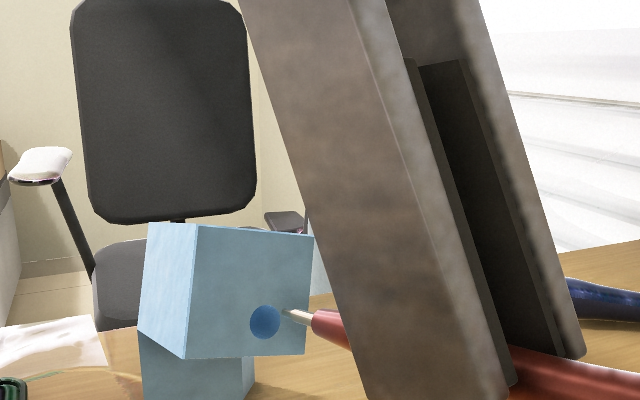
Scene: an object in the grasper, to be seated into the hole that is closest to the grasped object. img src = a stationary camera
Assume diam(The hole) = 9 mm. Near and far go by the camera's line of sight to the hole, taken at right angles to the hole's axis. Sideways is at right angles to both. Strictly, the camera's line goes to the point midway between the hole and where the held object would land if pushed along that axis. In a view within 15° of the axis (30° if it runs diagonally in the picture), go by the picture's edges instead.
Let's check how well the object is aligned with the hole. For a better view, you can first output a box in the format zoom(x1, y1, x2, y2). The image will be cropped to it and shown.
zoom(220, 240, 350, 370)
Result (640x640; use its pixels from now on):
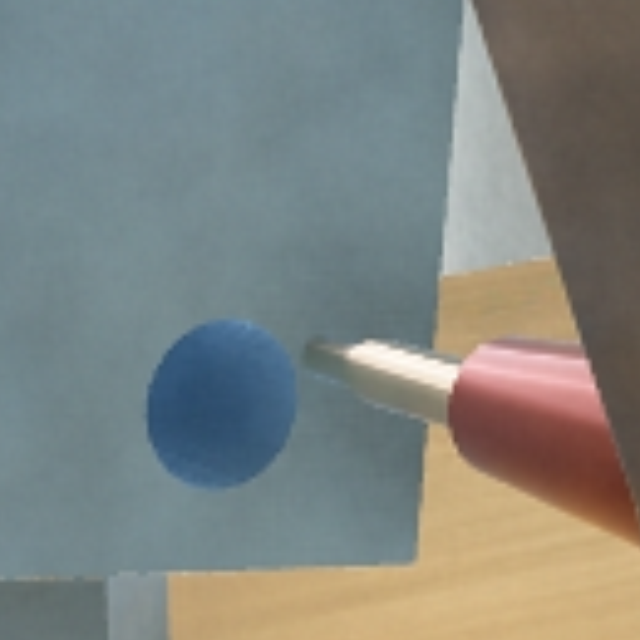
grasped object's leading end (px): (300, 351)
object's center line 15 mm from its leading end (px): (454, 392)
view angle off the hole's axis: 29°
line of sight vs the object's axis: 31°
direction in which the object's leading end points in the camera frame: [-0.56, 0.03, 0.83]
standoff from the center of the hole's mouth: 1.7 mm
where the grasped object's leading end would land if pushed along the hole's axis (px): (286, 346)
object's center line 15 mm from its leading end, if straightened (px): (448, 395)
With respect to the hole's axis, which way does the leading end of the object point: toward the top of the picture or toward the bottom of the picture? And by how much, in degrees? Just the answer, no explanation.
1° down
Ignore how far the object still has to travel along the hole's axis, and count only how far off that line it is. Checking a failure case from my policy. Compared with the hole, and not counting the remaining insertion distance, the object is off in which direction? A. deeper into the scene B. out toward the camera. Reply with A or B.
A
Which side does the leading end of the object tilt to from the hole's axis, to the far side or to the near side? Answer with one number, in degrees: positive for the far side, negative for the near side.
-1
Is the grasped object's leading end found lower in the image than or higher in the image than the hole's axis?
higher
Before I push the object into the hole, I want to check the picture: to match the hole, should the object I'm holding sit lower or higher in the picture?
lower
